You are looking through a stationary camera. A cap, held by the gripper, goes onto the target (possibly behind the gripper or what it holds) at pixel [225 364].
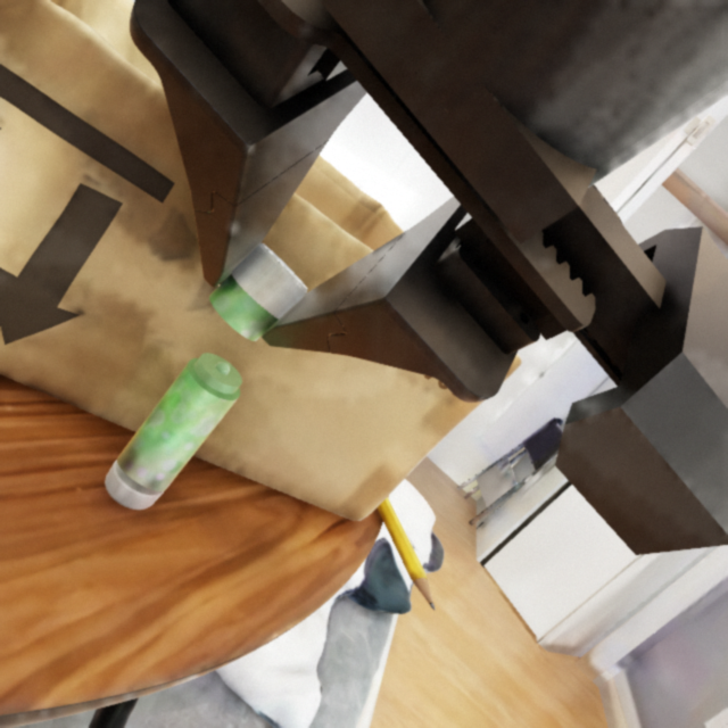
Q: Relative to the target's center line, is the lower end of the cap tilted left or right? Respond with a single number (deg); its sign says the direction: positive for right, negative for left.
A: -7
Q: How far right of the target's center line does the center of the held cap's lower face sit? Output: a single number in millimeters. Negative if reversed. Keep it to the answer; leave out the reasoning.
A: -7
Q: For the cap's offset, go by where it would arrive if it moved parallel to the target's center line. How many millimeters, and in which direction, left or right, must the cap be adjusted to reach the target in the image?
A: 7 mm, right
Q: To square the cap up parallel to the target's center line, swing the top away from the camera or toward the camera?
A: Toward
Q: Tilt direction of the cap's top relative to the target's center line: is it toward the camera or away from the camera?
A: Away
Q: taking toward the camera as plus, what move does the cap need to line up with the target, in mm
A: -3 mm
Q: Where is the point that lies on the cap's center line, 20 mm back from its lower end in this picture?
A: [282, 270]
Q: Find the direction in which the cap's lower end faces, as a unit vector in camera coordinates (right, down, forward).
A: [-0.73, 0.67, 0.14]
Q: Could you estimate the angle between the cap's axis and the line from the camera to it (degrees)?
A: 76 degrees
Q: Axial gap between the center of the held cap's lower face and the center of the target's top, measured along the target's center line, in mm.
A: 15 mm
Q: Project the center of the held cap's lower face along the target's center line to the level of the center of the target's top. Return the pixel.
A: [205, 354]
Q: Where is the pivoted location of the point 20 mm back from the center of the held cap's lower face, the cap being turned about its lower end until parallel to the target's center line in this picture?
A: [274, 265]
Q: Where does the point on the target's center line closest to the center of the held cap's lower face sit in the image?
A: [253, 329]
